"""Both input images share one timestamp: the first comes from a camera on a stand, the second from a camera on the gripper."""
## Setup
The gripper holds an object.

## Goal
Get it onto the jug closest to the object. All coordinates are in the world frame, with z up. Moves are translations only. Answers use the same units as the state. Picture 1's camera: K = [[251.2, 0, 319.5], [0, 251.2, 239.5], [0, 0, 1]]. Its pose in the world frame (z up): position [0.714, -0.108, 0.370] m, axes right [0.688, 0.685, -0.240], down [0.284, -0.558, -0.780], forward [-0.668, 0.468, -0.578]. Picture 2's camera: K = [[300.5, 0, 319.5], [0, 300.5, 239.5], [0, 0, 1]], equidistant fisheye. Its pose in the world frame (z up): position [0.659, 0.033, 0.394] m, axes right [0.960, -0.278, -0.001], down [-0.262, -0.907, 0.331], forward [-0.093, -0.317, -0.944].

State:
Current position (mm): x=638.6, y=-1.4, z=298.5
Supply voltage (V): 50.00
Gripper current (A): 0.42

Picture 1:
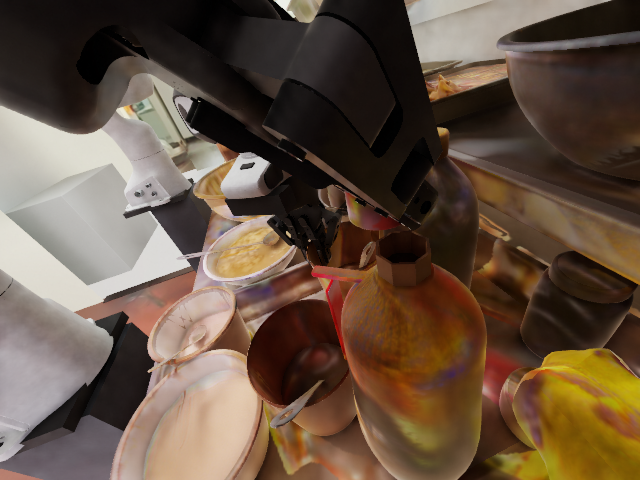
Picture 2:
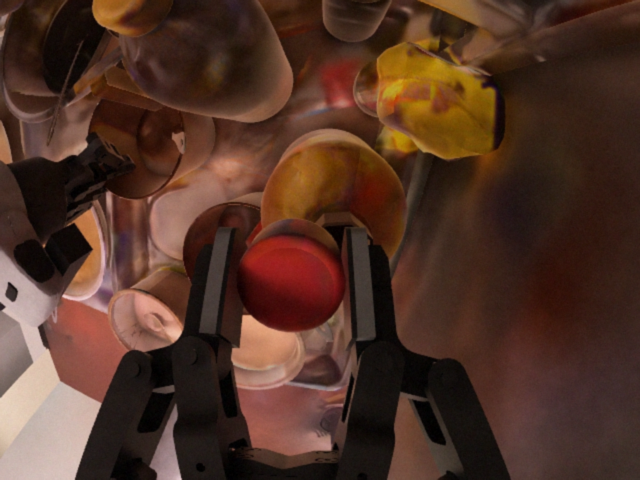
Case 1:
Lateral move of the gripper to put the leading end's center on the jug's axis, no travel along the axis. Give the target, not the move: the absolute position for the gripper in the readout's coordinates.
x=655.8, y=-7.9, z=298.5
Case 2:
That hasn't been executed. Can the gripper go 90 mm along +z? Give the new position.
x=638.6, y=-1.4, z=388.5
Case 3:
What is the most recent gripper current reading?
0.42 A
